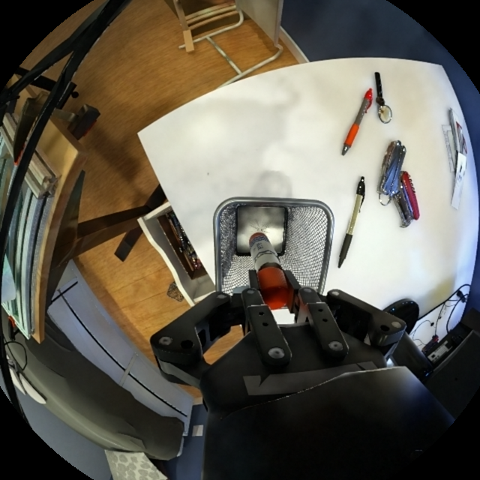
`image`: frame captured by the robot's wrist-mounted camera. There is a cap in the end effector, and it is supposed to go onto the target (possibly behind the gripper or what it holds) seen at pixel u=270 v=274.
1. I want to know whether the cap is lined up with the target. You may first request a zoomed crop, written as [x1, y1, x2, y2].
[220, 230, 320, 330]
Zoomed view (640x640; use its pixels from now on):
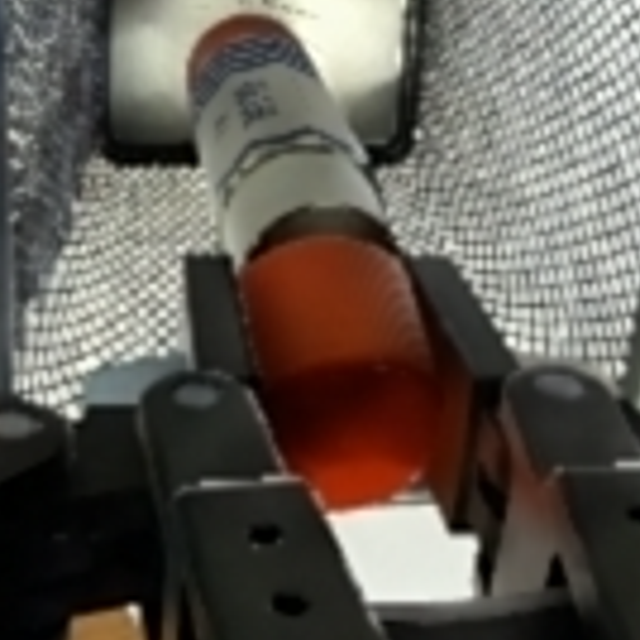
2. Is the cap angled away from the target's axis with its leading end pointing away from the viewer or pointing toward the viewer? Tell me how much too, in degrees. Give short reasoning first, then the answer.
Leading end at [317, 319]
20 mm back along its center line: [338, 418]
If it were straight, that would be at [341, 395]
The difference has a component of 21.7 px away from the viewer
At about 6.79 px/mm, that's 21.7 / 6.79 = 3.2 mm
Its rear end leans asin(3.2 / 20) = 9° that way, so its leading end points toward the viewer
=> toward, 9°
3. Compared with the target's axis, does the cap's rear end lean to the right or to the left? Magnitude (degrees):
left, 4°
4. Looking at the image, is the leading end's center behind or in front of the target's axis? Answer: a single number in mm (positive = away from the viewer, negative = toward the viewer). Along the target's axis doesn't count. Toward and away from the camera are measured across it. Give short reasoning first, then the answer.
Leading end at [317, 319], target at [322, 281]
Gap along the axis ≈ 4.1 mm
Pushed straight on, it lands at [313, 305]
Its miss has a component of 19.2 px away from the viewer
Scale that way ≈ 6.39 px/mm
Offset = 19.2 / 6.39 = 3.0 mm
=> 3.0
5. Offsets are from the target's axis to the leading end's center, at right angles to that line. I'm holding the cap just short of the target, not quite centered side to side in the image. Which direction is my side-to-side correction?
Rightward.
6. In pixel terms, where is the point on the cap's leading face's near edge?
[290, 241]
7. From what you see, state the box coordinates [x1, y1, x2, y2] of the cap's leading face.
[218, 235, 414, 394]
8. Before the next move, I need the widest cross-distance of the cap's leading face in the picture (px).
200 px
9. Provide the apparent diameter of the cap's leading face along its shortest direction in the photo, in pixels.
155 px
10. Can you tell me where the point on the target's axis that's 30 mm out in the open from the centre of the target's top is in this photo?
[361, 395]
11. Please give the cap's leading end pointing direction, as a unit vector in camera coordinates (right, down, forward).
[-0.01, -0.44, 0.90]
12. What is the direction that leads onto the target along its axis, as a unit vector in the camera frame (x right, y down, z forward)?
[-0.01, -0.28, 0.96]
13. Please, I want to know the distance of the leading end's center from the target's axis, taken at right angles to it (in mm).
3.7 mm
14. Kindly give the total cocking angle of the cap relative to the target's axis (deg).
10°
